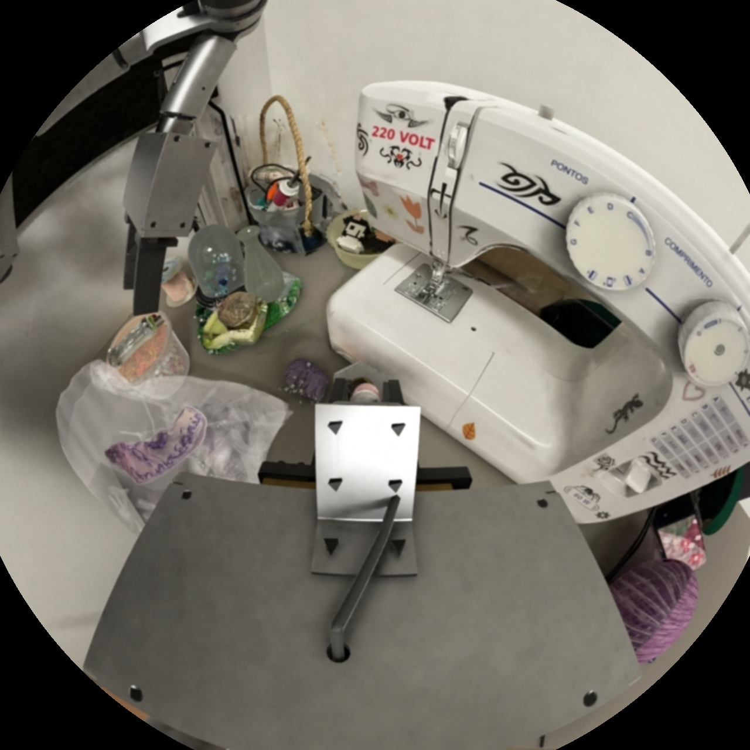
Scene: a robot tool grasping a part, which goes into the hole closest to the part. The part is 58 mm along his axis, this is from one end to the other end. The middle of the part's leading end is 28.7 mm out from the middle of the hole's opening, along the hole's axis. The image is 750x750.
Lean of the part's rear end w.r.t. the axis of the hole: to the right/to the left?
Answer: left
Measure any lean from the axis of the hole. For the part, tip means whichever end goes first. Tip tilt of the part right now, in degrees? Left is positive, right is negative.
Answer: -8°
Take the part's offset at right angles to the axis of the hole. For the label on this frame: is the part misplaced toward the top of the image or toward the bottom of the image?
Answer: Bottom
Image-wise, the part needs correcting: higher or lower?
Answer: Higher
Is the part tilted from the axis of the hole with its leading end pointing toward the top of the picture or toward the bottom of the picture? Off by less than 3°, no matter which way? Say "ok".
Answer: ok
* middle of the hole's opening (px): (361, 391)
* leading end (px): (365, 396)
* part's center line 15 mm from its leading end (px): (365, 399)
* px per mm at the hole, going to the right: 1.1
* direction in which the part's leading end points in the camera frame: [-0.03, -0.04, 1.00]
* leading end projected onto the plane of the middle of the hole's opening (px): (361, 393)
